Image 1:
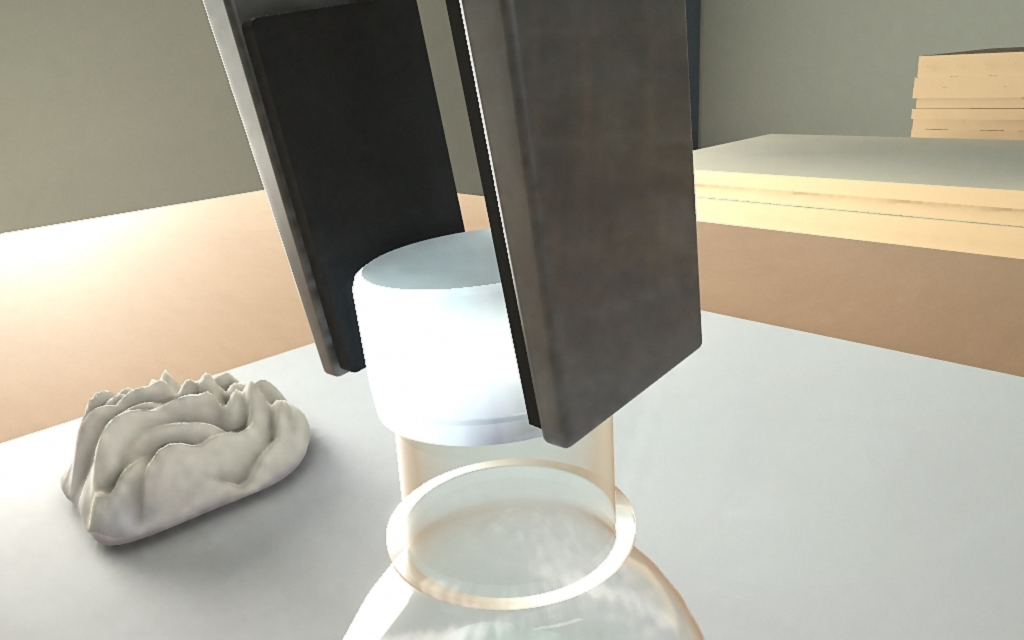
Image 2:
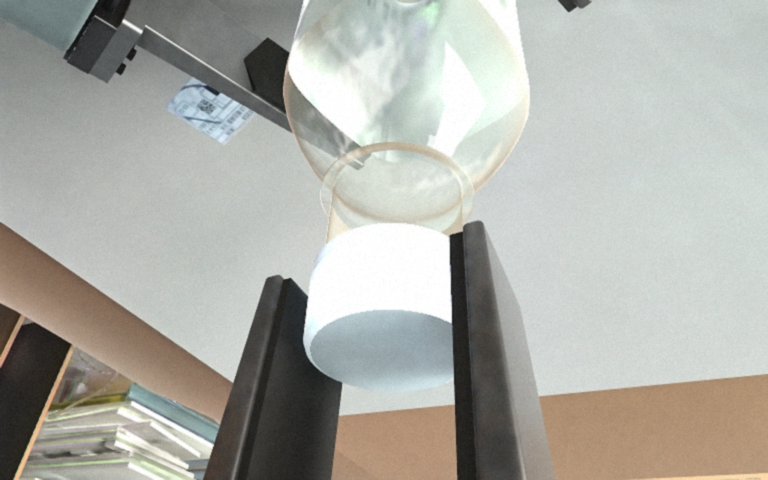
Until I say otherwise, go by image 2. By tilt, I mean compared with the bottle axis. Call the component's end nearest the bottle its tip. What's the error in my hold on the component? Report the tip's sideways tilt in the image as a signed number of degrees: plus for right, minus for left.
-1.6°

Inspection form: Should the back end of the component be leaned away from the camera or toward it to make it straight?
The back end should be leaned 3.5° away from the camera.
